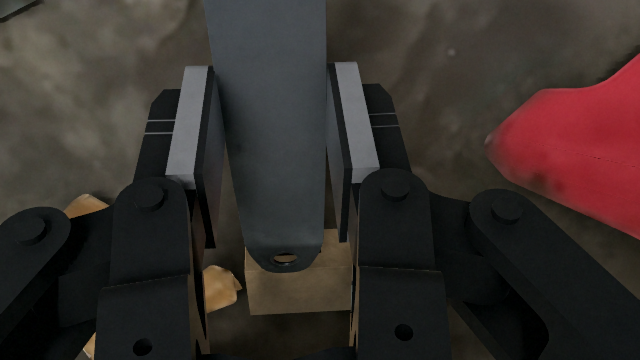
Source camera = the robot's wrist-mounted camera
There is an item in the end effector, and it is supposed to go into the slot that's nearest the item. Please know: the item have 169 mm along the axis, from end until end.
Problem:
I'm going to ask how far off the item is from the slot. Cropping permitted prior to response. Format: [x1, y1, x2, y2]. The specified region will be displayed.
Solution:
[160, 90, 430, 360]
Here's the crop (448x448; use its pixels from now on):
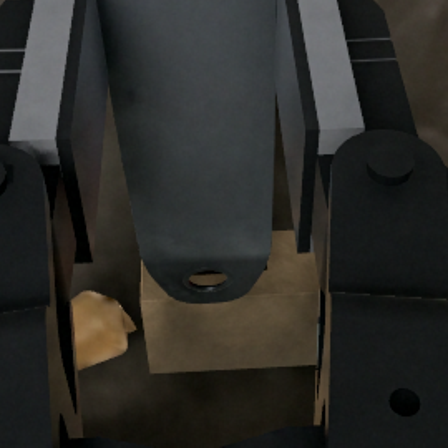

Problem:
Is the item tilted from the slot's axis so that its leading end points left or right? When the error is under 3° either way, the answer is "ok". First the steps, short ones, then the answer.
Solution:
Leading end at (209, 301)
50 mm back along its center line: (199, 171)
If it were straight, that would be at (201, 138)
The difference has a component of 3.3 px left
At about 5.65 px/mm, that's 3.3 / 5.65 = 0.6 mm
Its tail end leans asin(0.6 / 50) = 1° that way, so its leading end points right
=> ok

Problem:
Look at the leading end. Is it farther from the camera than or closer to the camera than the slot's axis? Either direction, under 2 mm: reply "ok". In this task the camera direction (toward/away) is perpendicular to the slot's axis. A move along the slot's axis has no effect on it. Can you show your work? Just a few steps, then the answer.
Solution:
Leading end at (209, 301), slot at (218, 270)
Gap along the axis ≈ 5.3 mm
Pushed straight in, it lands at (210, 316)
Its miss has a component of 45.0 px closer to the camera
Scale that way ≈ 3.62 px/mm
Offset = 45.0 / 3.62 = 12.4 mm
=> closer

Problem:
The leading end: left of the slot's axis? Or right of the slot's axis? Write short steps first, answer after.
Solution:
Leading end at (209, 301), slot at (218, 270)
Gap along the axis ≈ 5.3 mm
Pushed straight in, it lands at (210, 316)
Its miss has a component of 9.9 px left
Scale that way ≈ 4.43 px/mm
Offset = 9.9 / 4.43 = 2.2 mm
=> left

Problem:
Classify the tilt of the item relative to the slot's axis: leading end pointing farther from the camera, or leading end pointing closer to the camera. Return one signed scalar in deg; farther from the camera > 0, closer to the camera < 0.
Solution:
9

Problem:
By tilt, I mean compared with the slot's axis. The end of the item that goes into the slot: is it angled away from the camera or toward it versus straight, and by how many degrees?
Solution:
Away from the camera, 9°

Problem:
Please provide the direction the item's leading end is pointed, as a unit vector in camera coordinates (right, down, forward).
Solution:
[-0.01, 0.59, 0.81]
